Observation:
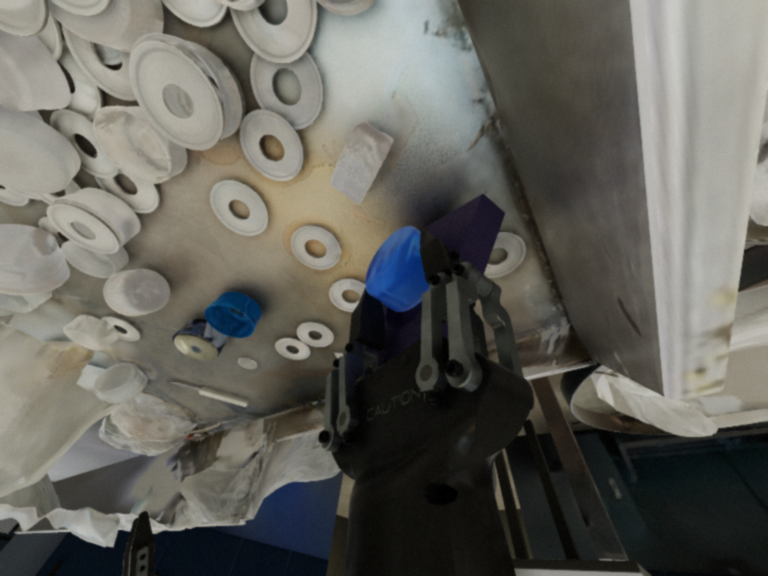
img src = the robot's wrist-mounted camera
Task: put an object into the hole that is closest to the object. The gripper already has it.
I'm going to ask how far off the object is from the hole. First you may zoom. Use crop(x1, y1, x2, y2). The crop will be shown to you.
crop(330, 210, 500, 380)
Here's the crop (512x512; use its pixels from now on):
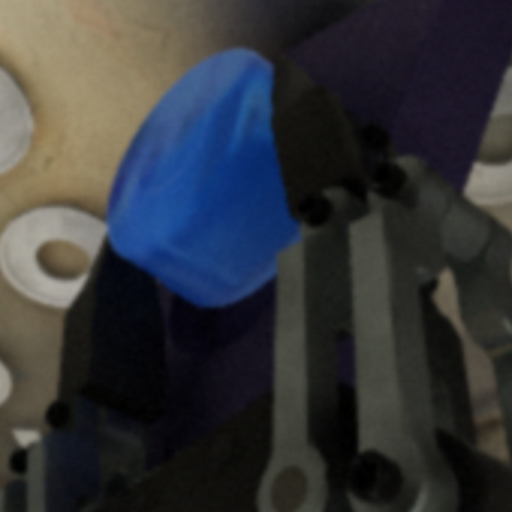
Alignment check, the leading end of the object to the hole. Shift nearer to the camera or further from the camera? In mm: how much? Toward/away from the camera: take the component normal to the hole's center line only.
Further, 1.1 mm
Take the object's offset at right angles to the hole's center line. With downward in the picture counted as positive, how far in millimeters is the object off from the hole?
-11.9 mm
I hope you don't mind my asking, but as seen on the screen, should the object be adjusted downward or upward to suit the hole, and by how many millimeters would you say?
Downward, 11.9 mm
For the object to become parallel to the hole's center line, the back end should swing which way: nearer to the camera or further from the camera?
Further
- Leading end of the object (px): [251, 199]
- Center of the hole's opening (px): [240, 250]
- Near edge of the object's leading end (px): [312, 233]
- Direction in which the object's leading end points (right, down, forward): [0.77, 0.47, 0.44]
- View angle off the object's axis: 60.0 degrees
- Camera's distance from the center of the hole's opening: 19.3 cm
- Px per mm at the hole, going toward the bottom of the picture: 4.0
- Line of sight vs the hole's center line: 66.3 degrees
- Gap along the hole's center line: 5.5 mm
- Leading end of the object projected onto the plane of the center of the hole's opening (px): [268, 210]
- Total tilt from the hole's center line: 7.6 degrees
